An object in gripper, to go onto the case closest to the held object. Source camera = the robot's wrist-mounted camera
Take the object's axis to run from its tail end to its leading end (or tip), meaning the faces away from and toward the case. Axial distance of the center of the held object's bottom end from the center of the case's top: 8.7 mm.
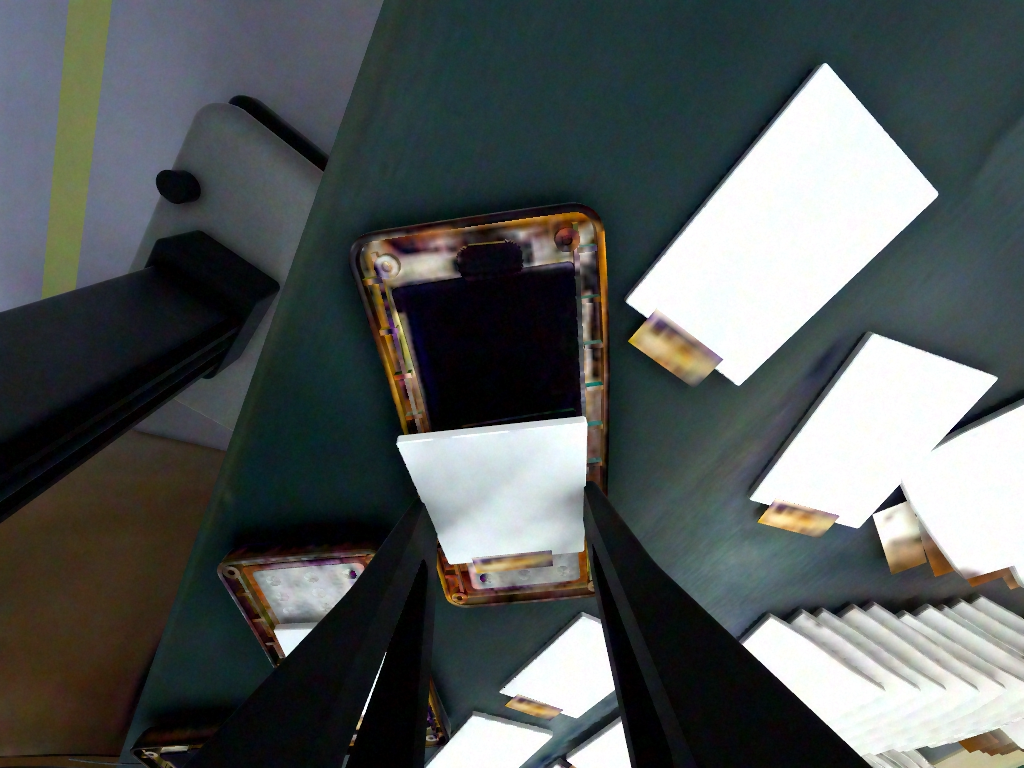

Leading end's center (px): x=505, y=498
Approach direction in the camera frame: [-0.02, -0.46, 0.89]
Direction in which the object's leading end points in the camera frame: [-0.05, -0.67, 0.74]
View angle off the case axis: 37°
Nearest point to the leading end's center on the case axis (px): x=509, y=477
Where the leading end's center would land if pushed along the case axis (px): x=505, y=477

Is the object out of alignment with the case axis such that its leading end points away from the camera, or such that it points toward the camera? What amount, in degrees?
Toward, 15°

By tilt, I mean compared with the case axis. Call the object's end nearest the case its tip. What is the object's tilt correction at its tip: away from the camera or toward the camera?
The tip needs 15° away from the camera.

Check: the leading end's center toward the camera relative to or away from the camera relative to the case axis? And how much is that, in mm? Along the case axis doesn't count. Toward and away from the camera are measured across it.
Away, 7 mm

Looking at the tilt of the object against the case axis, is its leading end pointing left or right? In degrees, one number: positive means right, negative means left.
-1

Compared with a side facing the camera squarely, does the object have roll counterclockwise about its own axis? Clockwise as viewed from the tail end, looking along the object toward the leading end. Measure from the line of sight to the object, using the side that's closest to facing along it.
Yes

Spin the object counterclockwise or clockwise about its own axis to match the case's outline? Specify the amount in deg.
Counterclockwise, 1°

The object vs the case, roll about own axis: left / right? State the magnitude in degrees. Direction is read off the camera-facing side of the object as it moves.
Right, 1°
